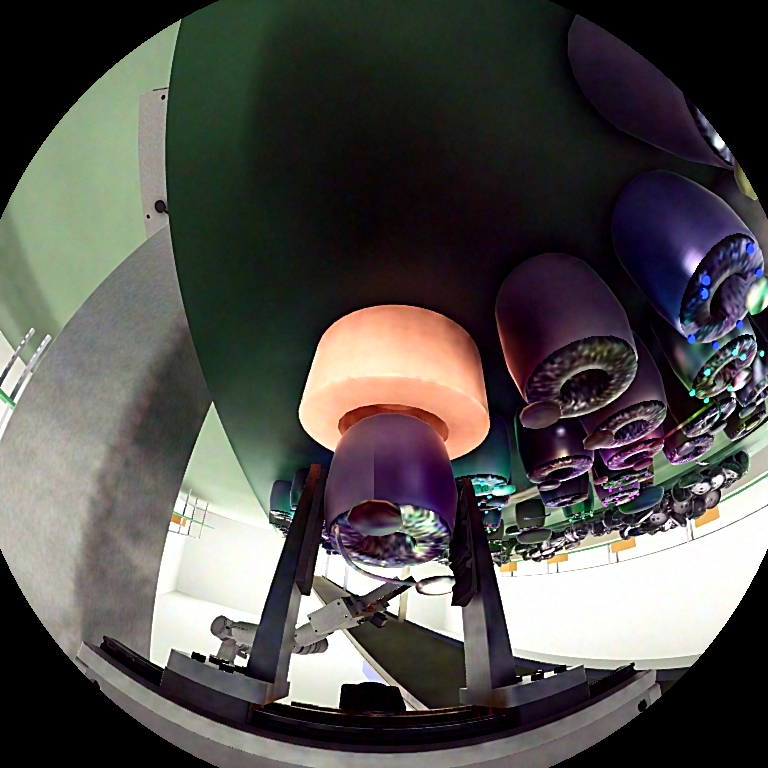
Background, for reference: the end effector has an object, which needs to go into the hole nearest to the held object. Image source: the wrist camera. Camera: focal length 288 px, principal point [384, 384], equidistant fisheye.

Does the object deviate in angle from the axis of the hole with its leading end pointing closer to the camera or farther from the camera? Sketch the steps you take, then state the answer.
If it were straight, the object would be seen about 68° from end-on
It's seen about 43° from end-on
Its back end leans 68 - 43 = 25° closer to the camera, so its leading end points farther from the camera
So: farther
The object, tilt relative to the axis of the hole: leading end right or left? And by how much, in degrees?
left, 2°
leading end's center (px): [391, 454]
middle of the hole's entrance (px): [393, 433]
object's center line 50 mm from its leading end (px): [389, 553]
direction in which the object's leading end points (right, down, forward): [0.03, -0.49, 0.87]
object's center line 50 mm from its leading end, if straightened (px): [381, 565]
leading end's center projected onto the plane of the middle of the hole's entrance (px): [393, 434]
